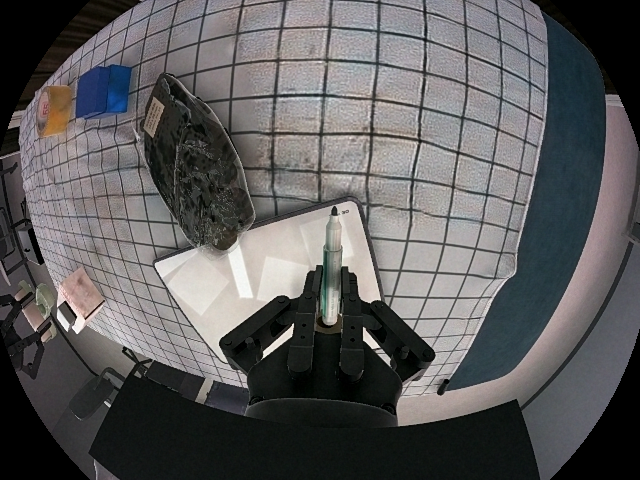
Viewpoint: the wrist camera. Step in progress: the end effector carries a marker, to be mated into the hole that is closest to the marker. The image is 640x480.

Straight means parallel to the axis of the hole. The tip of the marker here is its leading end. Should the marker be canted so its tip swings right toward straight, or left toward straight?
Left

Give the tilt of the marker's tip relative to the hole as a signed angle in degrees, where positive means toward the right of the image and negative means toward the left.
+4°

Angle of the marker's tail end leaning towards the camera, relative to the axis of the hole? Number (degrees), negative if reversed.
6

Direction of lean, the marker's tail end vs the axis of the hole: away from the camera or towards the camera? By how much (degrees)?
towards, 6°

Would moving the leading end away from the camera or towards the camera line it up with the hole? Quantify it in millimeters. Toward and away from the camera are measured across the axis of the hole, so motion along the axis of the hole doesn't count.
towards, 2 mm
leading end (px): (329, 320)
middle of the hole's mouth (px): (325, 321)
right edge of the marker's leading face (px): (336, 320)
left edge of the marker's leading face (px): (322, 319)
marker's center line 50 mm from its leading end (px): (331, 284)
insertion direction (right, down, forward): [-0.09, 0.90, 0.42]
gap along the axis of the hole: 1 mm
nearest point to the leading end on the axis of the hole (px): (325, 321)
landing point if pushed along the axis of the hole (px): (329, 321)
